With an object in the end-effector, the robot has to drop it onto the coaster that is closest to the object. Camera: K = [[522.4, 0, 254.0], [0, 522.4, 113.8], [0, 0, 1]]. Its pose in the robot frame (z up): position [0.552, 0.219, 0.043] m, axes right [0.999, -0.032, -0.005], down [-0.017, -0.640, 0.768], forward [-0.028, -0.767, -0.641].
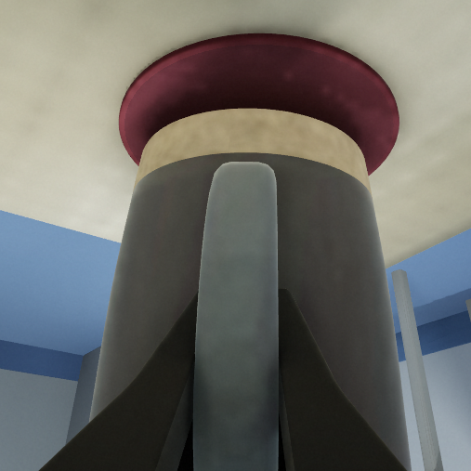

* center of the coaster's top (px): [258, 141]
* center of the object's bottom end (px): [253, 166]
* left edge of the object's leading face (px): [142, 164]
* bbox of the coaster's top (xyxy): [118, 39, 400, 209]
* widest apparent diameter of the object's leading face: 222 px
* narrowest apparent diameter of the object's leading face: 102 px
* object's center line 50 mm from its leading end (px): [250, 324]
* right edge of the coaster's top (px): [397, 141]
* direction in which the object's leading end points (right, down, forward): [0.02, -0.84, 0.54]
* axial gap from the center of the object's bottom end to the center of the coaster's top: 5.4 mm
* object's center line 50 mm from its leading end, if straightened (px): [252, 318]
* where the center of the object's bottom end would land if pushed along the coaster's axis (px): [253, 153]
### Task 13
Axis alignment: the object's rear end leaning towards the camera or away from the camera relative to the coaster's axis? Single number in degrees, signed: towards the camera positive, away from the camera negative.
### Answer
-7
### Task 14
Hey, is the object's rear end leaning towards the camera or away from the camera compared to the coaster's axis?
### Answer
away
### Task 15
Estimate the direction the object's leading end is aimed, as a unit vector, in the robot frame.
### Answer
[0.02, 0.13, -0.99]
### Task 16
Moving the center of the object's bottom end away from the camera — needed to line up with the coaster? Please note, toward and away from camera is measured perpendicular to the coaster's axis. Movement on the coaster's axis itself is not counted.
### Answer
no
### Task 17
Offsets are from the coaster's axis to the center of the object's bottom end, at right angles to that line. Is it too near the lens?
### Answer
No
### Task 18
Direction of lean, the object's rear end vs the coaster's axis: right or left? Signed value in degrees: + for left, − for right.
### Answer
1
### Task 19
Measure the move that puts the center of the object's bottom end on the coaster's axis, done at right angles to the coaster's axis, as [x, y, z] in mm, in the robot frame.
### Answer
[1.9, 7.1, 0.0]
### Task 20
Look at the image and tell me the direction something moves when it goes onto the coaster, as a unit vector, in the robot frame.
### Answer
[0.00, 0.00, -1.00]
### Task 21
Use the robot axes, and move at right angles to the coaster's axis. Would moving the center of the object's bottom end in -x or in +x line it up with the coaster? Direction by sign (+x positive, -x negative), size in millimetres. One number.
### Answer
1.9
